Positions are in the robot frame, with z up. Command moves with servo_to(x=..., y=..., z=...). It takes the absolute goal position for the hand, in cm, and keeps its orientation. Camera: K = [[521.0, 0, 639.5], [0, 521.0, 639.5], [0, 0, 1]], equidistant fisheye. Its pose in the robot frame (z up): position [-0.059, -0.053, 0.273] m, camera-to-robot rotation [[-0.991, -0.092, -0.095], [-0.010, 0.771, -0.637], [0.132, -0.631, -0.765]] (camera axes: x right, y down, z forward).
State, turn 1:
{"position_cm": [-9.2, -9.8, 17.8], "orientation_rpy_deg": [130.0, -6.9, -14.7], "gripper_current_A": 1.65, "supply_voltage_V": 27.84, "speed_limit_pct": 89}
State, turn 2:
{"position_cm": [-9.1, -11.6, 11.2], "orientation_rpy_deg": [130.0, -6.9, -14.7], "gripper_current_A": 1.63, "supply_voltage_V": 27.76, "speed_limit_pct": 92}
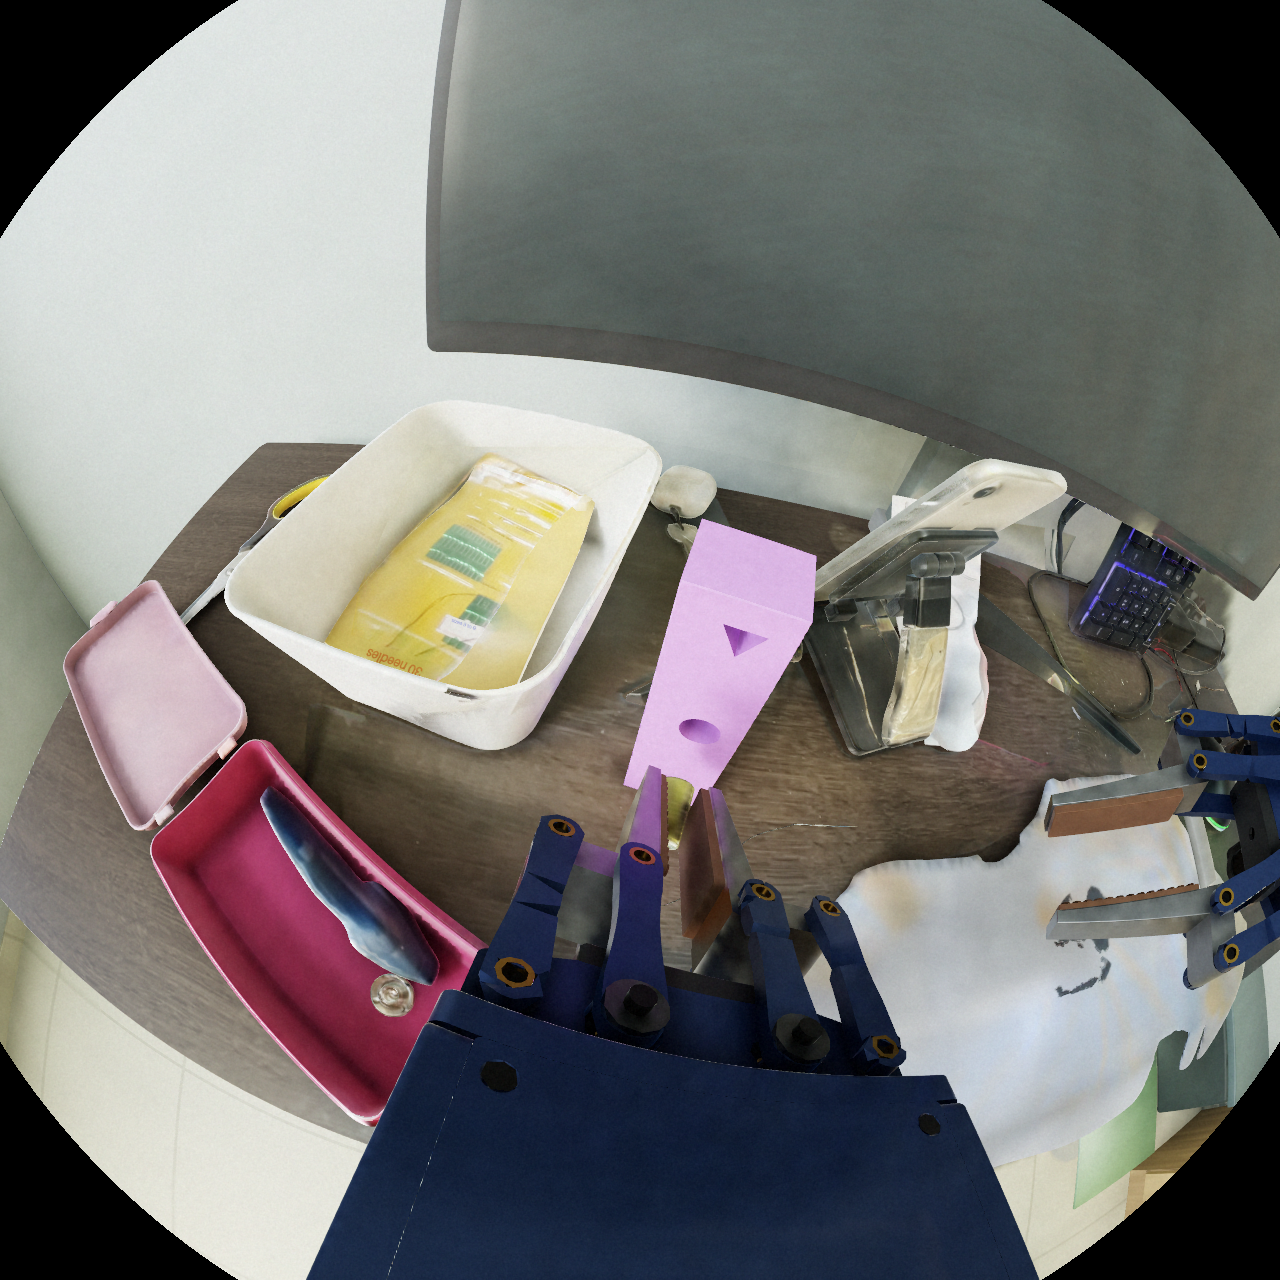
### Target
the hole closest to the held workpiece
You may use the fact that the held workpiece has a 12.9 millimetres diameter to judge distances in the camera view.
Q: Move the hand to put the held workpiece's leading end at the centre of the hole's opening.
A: servo_to(x=-10.0, y=-13.7, z=11.2)

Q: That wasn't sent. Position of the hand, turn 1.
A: [-9.2, -9.8, 17.8]

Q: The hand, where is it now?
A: [-9.1, -11.6, 11.2]

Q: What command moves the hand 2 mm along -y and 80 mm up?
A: servo_to(x=-9.1, y=-11.8, z=19.2)

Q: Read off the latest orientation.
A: [130.0, -6.9, -14.7]
